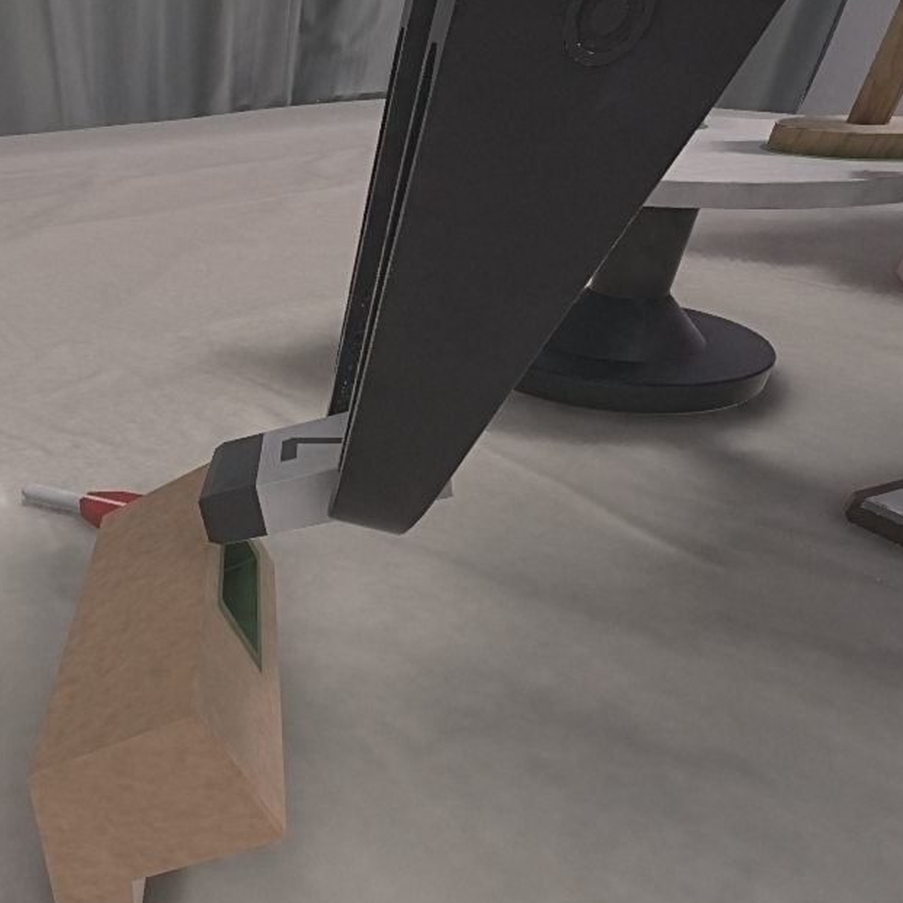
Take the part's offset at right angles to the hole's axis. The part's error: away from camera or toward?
Toward the camera.
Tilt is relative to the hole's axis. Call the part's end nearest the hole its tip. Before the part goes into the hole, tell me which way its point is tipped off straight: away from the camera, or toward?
Toward
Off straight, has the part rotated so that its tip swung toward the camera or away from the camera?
Toward the camera
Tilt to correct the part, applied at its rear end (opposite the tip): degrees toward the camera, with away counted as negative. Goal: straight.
4°
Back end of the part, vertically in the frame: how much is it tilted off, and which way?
13°, down
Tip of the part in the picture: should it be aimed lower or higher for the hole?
lower
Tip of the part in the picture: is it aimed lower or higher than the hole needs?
higher
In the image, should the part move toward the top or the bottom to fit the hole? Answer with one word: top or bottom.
bottom
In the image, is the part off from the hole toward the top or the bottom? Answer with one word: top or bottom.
top
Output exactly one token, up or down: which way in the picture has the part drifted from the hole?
up
